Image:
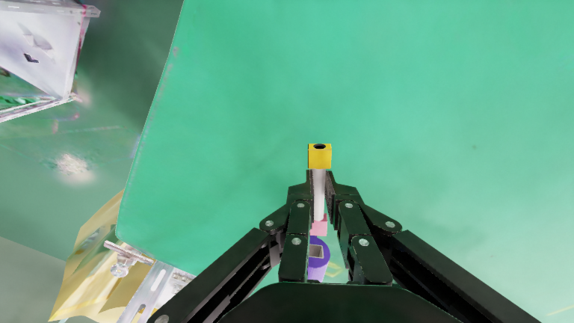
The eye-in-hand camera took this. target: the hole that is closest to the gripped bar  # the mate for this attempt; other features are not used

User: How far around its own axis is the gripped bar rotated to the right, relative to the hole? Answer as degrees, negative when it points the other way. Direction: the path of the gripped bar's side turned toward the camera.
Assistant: -3

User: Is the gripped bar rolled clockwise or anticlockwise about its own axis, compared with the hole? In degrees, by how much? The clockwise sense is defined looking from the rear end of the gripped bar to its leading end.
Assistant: Clockwise, 3°

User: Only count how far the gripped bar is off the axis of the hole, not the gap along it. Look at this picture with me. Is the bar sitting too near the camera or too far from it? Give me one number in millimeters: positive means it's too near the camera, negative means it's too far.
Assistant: -2.3 mm

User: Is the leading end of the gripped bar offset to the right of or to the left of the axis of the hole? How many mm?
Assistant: 0.0 mm

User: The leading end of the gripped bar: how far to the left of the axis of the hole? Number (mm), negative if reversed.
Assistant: 0.0

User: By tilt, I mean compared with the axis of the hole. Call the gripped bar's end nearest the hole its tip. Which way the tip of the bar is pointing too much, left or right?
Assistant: It points too much to the right.

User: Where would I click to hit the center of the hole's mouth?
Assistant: [312, 250]

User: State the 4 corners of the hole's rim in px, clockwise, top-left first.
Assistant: [302, 243], [321, 246], [322, 257], [302, 255]

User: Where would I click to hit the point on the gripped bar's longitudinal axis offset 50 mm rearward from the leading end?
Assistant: [318, 185]

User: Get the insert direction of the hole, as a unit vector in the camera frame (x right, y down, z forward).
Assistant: [-0.10, 0.85, 0.51]

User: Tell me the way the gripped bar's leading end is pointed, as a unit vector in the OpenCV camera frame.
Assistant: [0.05, 0.87, 0.49]

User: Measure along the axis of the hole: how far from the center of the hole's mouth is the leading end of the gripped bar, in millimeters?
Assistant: 23.3 mm

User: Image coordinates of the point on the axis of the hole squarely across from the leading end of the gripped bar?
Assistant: [316, 233]

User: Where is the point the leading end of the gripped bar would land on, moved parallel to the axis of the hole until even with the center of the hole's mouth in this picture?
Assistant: [312, 248]
